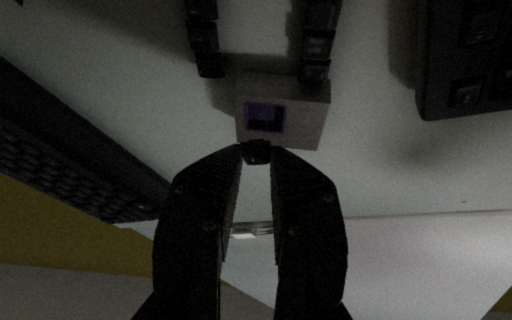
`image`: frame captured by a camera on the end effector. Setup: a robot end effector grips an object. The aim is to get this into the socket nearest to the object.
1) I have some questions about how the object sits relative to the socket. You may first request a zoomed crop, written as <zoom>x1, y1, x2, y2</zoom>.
<zoom>210, 90, 310, 190</zoom>
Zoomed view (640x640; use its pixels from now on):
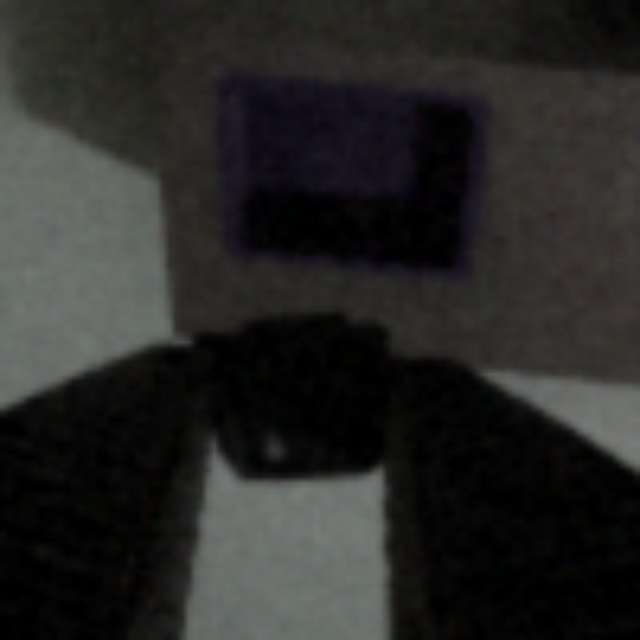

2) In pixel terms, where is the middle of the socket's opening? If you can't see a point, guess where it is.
(349, 182)

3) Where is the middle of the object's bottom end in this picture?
(301, 351)

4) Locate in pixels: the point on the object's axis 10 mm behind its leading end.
(298, 430)

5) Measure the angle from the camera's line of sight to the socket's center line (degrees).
46 deg

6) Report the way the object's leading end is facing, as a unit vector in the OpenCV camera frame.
[0.03, -0.77, 0.64]

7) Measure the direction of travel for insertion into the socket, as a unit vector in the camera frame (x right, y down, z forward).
[0.14, -0.80, 0.58]

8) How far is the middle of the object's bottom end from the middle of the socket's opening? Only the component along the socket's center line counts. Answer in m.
0.0223 m

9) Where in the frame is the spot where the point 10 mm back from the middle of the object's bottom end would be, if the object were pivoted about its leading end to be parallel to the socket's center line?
(286, 435)

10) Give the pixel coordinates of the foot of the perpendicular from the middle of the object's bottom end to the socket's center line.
(321, 349)

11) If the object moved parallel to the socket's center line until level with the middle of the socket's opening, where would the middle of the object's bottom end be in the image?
(331, 185)

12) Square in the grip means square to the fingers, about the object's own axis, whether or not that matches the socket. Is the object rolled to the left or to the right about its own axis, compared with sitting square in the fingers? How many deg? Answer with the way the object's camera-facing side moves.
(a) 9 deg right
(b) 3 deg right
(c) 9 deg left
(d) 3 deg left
c

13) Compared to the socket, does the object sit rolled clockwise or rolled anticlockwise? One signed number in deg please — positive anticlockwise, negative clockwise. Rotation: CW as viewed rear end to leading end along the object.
8

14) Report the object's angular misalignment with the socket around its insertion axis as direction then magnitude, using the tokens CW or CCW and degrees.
CCW 8

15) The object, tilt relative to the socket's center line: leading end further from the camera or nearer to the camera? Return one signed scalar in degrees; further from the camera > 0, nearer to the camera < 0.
5

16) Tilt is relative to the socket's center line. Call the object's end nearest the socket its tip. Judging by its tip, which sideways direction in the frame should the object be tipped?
Right
